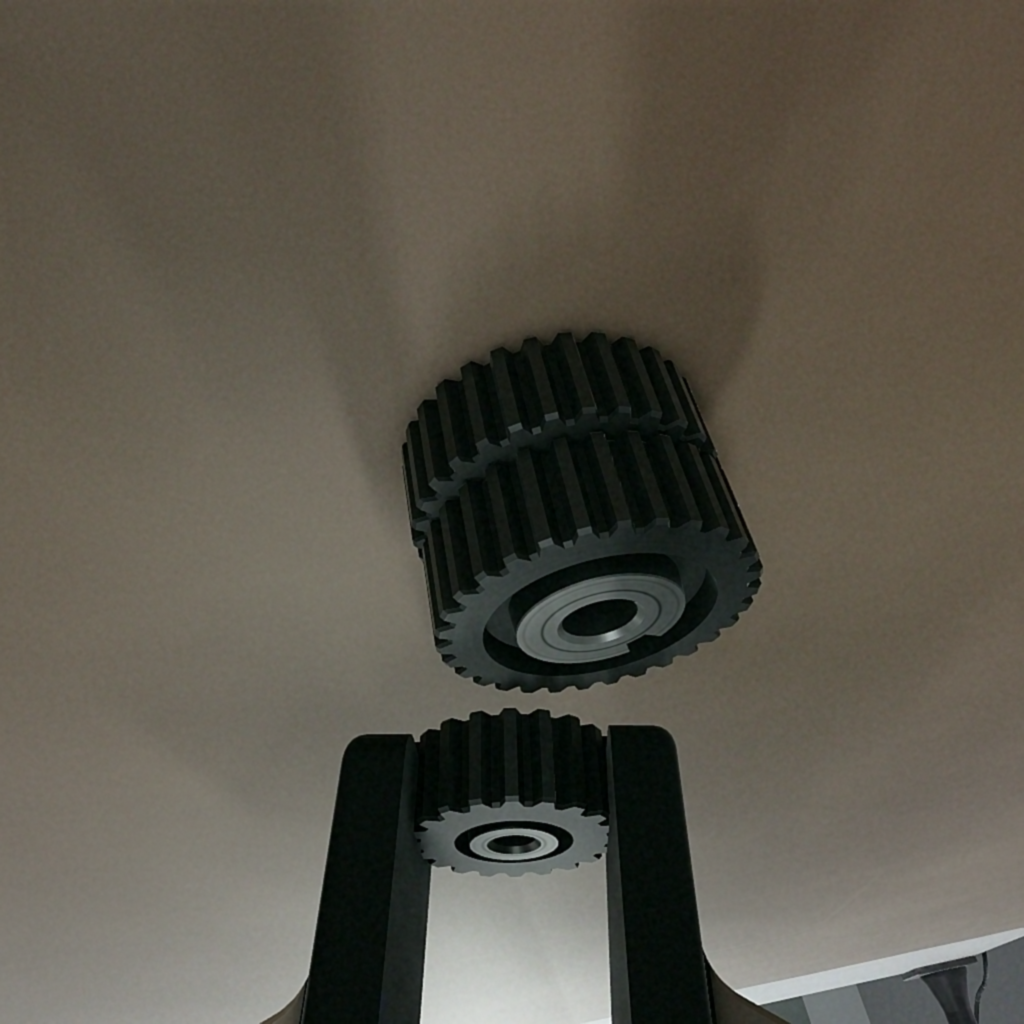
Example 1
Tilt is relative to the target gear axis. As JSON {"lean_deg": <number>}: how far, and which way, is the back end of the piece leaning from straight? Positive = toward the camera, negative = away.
{"lean_deg": 5.8}
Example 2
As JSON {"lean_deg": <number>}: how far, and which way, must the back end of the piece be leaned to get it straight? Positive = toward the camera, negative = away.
{"lean_deg": -5.8}
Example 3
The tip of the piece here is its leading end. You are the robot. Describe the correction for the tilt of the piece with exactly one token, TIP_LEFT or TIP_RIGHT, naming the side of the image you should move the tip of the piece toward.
TIP_LEFT
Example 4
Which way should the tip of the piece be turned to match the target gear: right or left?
Left
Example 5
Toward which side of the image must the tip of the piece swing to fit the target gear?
Left
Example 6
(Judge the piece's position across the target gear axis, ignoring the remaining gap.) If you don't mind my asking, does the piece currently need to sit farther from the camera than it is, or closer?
closer
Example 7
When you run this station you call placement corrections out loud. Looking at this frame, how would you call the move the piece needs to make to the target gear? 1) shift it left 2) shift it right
2
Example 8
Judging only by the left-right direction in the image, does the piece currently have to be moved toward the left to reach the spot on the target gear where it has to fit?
No
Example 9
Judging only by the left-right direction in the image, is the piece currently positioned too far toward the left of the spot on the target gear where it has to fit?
Yes
